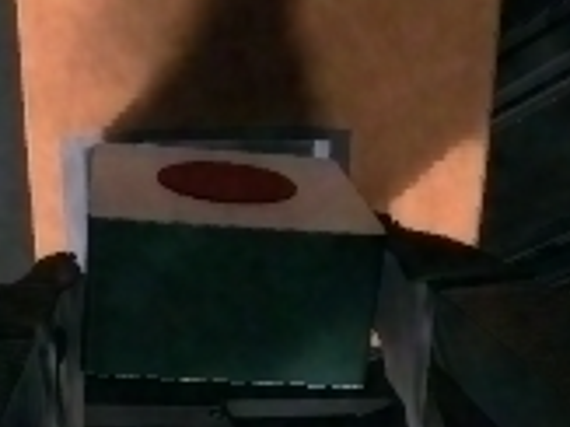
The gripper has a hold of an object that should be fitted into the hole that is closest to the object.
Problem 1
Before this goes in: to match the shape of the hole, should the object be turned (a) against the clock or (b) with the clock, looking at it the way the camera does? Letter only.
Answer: a
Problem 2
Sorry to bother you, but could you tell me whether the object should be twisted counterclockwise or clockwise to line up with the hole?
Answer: Counterclockwise
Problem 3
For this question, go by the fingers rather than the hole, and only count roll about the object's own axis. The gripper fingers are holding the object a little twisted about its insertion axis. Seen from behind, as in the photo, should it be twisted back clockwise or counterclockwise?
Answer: Counterclockwise
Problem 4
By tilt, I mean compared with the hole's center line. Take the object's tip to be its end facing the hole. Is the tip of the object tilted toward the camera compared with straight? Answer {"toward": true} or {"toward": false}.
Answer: {"toward": false}
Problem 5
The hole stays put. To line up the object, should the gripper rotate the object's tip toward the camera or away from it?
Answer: Rotate the tip 9° toward the camera.
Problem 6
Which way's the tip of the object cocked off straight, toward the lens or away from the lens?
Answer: Away
